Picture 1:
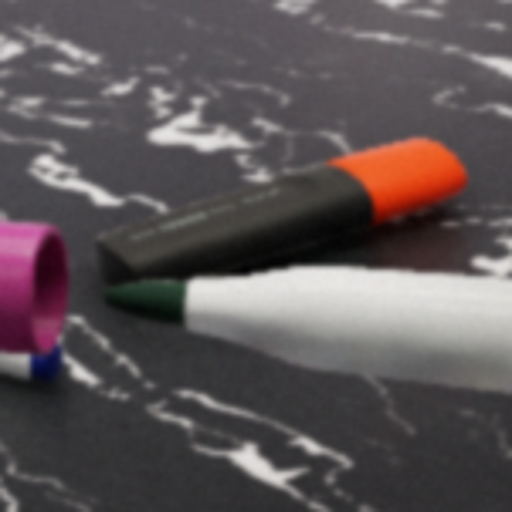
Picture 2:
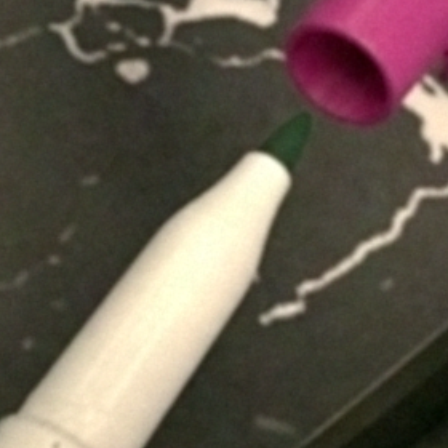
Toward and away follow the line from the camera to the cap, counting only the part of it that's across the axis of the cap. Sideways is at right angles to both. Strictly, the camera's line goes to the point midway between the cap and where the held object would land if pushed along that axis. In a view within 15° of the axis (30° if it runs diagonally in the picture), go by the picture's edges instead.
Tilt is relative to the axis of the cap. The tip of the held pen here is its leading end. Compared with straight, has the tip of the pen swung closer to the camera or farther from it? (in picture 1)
closer
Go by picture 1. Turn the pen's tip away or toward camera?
away
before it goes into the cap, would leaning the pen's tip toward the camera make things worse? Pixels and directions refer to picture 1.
yes
